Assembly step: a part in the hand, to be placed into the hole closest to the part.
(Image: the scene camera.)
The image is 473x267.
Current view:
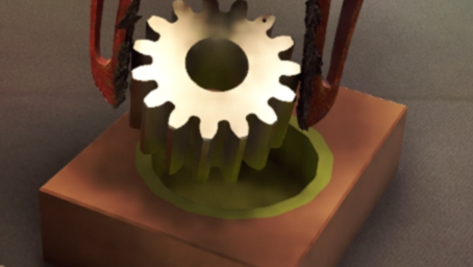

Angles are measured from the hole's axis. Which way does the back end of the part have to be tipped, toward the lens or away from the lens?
Away from the lens
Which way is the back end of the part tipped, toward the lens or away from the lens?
Toward the lens
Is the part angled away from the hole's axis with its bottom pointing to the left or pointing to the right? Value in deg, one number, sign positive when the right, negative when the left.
-4
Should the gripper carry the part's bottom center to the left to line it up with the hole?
No
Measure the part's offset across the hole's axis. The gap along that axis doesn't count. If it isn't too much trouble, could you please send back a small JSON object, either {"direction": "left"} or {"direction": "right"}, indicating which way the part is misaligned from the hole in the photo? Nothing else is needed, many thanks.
{"direction": "left"}
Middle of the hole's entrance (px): [235, 156]
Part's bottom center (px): [208, 113]
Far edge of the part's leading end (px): [215, 46]
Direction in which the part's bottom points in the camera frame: [-0.17, 0.48, 0.86]
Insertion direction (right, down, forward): [-0.09, 0.83, 0.54]
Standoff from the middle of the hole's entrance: 12.4 mm
